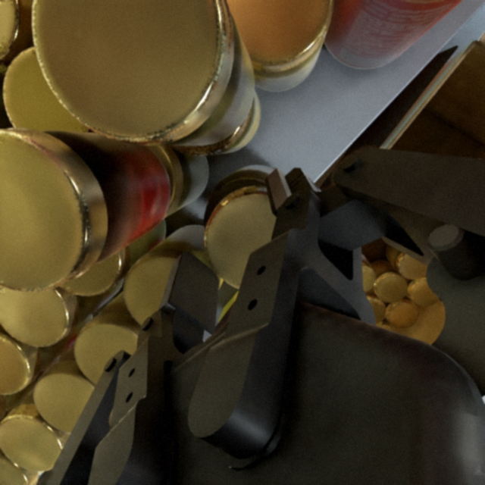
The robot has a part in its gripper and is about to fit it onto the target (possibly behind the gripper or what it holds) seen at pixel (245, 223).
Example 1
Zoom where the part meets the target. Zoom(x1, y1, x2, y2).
zoom(160, 140, 350, 330)
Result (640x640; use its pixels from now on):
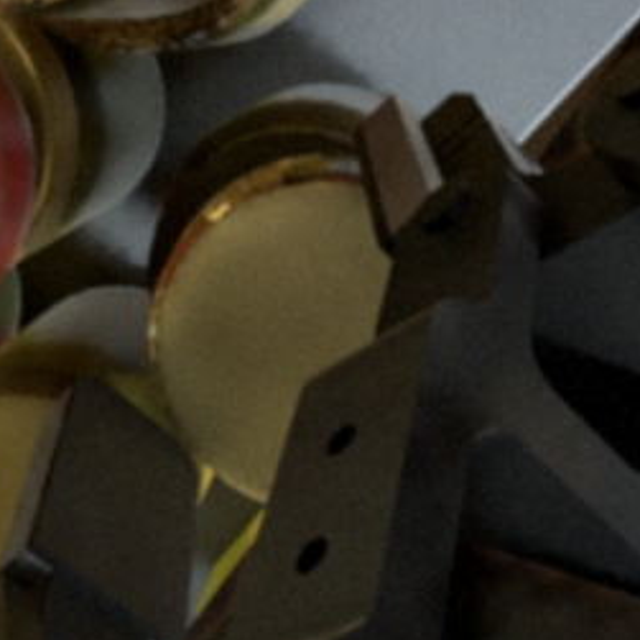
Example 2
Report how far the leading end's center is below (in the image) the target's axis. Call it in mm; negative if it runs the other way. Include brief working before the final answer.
Leading end at (333, 331), target at (286, 281)
Gap along the axis ≈ 9.7 mm
Pushed straight on, it lands at (338, 314)
Its miss has a component of 31.0 px toward the bottom of the picture
Scale that way ≈ 6.44 px/mm
Offset = 31.0 / 6.44 = 4.8 mm
So: 4.8
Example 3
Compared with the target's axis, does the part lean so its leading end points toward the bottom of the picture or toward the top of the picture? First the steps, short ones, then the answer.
Leading end at (333, 331)
10 mm back along its center line: (326, 355)
If it were straight, that would be at (327, 351)
The difference has a component of 4.4 px toward the bottom of the picture
At about 7.12 px/mm, that's 4.4 / 7.12 = 0.6 mm
Its tail end leans asin(0.6 / 10) = 3° that way, so its leading end points toward the top of the picture
So: Up
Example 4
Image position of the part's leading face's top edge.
(335, 152)
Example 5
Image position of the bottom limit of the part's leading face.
(332, 492)
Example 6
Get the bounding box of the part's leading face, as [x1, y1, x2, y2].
[159, 153, 514, 490]
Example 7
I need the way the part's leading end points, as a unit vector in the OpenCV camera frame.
[0.15, -0.34, 0.93]
